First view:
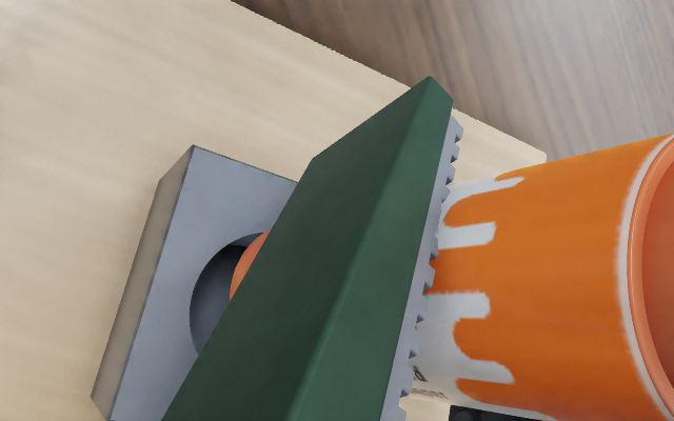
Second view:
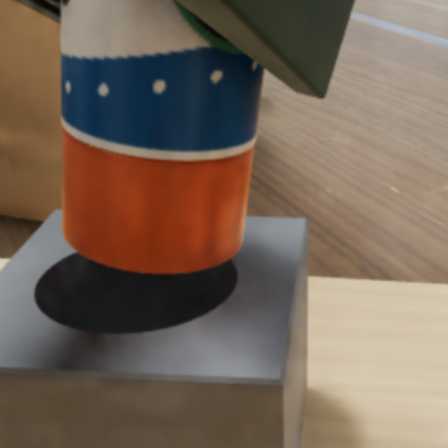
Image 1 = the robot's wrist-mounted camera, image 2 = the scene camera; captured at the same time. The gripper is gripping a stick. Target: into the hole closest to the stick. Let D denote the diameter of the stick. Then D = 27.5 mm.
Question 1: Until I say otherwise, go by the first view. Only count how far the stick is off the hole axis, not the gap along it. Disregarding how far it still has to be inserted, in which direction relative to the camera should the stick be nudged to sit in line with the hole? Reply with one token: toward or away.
toward
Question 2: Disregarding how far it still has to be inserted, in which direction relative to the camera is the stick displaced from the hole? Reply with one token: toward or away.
away
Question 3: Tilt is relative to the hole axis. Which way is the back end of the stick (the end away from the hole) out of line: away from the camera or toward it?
Away from the camera
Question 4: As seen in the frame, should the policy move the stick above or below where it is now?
Below
